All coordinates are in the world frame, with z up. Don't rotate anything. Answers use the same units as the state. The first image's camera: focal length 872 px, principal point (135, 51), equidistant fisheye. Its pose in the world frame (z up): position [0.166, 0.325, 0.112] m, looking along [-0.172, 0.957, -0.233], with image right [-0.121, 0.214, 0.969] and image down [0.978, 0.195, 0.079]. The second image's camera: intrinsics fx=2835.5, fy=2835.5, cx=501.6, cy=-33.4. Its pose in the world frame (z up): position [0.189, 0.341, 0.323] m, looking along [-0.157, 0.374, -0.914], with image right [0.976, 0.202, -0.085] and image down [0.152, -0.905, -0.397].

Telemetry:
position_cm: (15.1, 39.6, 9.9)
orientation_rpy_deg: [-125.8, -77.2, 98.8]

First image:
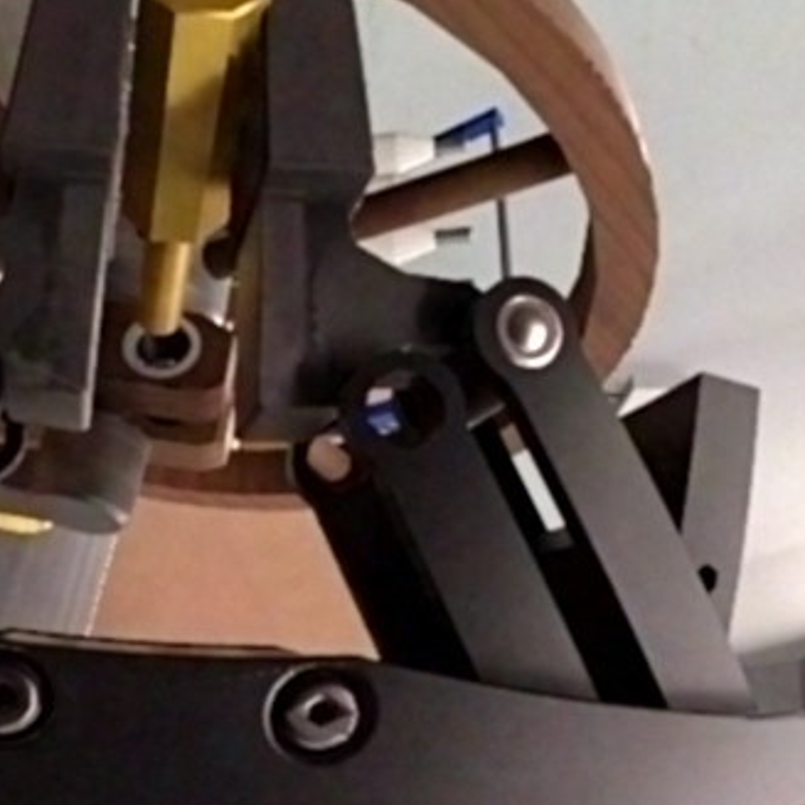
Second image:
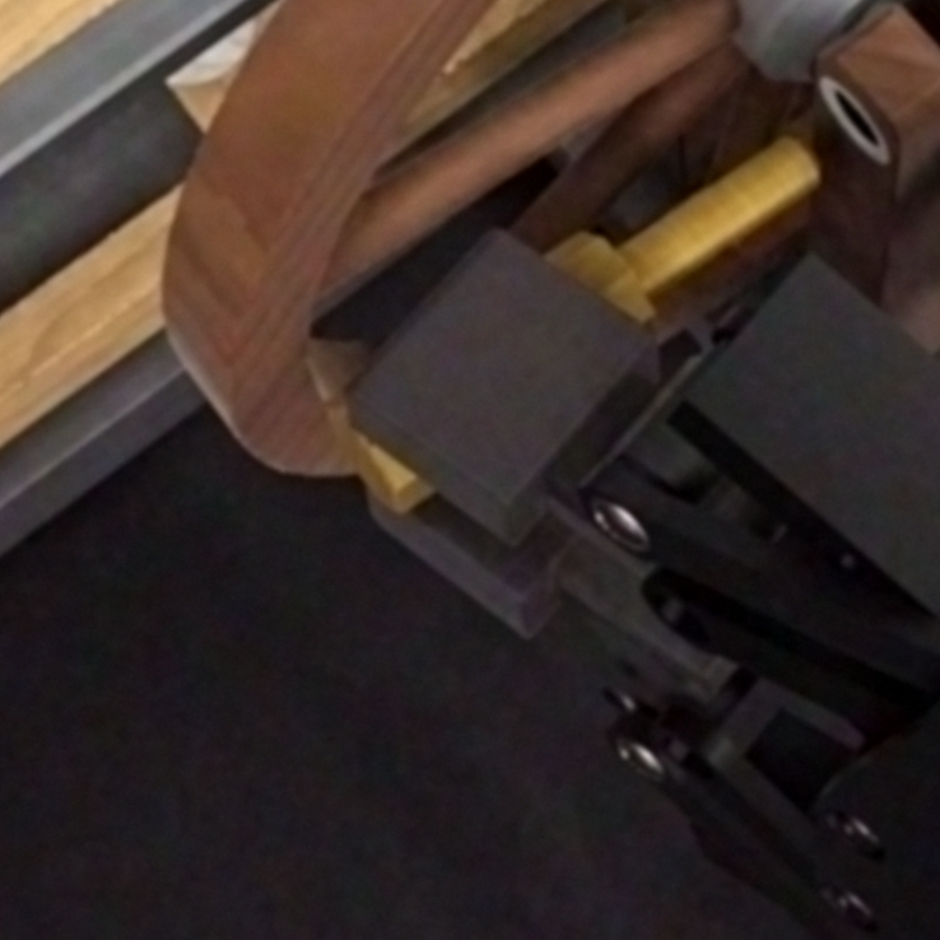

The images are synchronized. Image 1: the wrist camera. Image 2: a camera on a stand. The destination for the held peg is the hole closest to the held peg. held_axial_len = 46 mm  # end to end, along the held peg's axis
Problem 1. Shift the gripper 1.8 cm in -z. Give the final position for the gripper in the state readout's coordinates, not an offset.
(15.1, 39.6, 8.1)
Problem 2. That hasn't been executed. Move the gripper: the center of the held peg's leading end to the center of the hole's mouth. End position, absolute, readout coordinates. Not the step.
(15.4, 40.0, 9.9)
